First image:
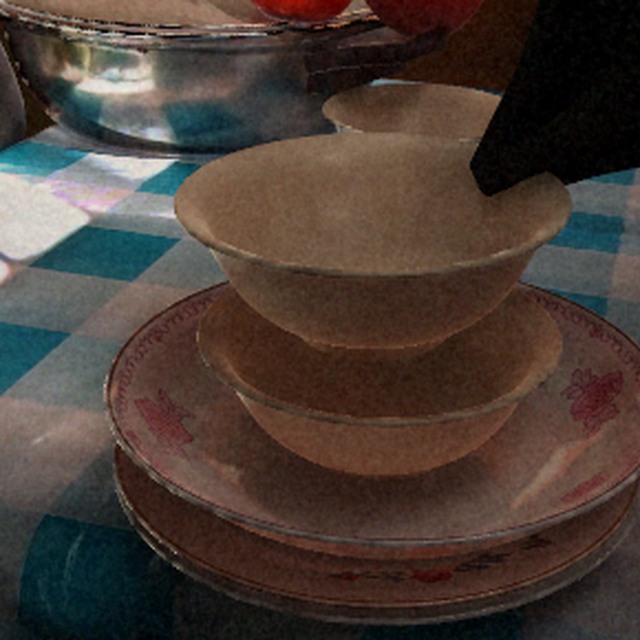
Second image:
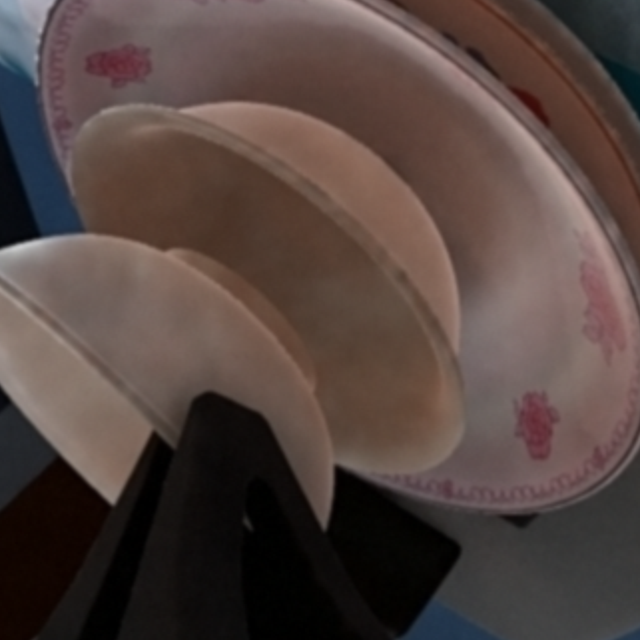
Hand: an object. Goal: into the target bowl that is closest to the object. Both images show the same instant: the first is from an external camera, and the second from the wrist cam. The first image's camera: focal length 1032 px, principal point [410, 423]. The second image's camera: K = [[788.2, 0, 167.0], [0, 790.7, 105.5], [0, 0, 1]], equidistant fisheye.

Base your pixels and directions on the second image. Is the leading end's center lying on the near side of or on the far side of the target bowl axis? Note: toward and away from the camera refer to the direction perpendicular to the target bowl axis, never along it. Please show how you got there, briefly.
The second image: leading end at [234, 326], target bowl at [246, 312]
The first image: leading end at [374, 324], target bowl at [382, 327]
Let g be the gap along the axis, d the offset away from the second image's camera, and s the offset to the right in the second image
s ≈ 0.1 mm
In the second image it looks 4.5 mm out along the axis: 0.91 g + 0.4 d = 4.5
In the first image it looks 0.9 mm out along the axis: 0.89 g - 0.37 d - 0.27 s = 0.9
Solving: g = 2.9 mm, d = 4.6 mm
Answer: far side
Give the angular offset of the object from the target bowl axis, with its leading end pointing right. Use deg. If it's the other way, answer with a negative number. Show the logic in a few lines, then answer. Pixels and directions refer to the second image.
Leading end at [234, 326]
30 mm back along its center line: [146, 415]
If it were straight, that would be at [148, 417]
The difference has a component of 2.7 px left
At about 4.48 px/mm, that's 2.7 / 4.48 = 0.6 mm
Its back end leans asin(0.6 / 30) = 1° that way, so its leading end points right
Answer: 1
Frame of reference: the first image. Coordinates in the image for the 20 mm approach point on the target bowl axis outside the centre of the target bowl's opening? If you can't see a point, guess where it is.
[384, 269]
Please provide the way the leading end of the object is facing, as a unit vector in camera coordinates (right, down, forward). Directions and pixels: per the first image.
[-0.01, 0.84, 0.54]
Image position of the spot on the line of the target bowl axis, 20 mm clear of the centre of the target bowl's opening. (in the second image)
[190, 372]
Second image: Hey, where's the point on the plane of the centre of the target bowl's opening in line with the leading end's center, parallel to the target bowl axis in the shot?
[241, 318]
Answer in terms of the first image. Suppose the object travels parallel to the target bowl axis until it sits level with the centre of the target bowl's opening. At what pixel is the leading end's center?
[374, 332]
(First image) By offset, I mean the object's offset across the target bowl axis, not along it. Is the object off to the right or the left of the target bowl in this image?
The left
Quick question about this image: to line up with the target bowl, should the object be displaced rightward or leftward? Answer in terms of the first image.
It should be displaced rightward.
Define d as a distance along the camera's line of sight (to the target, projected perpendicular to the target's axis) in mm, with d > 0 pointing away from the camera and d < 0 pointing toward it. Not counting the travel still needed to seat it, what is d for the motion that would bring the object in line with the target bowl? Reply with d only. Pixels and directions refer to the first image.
3.7
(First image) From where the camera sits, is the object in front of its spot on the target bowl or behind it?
in front
